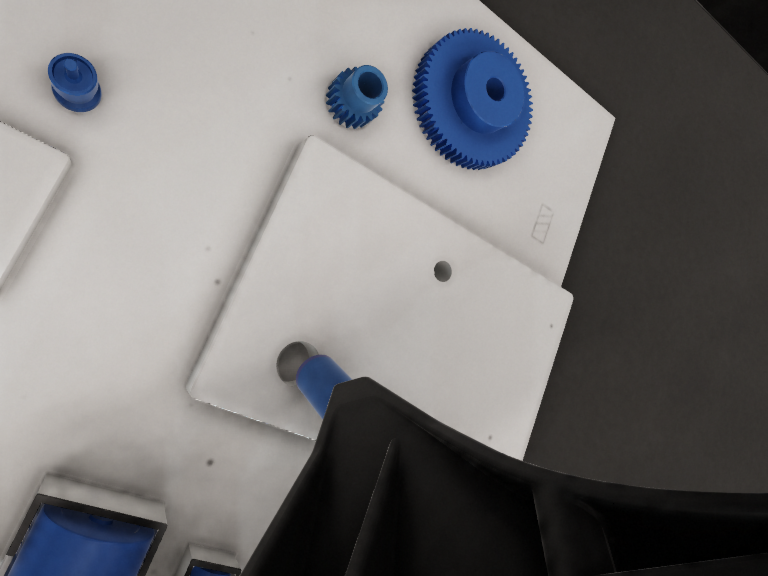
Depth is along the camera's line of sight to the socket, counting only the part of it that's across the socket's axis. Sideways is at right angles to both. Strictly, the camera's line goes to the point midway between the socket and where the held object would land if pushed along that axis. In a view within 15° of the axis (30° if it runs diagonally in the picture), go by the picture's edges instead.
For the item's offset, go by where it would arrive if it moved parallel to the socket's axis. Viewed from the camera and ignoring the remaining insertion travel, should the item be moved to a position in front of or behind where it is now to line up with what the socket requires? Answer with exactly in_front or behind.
in_front

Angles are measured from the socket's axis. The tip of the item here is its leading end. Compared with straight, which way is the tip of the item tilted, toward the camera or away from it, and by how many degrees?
Toward the camera, 13°

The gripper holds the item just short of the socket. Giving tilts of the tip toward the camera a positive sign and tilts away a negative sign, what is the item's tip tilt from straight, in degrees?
+13°

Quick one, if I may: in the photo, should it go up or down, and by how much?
Up, 1 mm

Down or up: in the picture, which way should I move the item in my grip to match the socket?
up

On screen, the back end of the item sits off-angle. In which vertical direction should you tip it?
Up

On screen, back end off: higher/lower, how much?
Lower, 16°
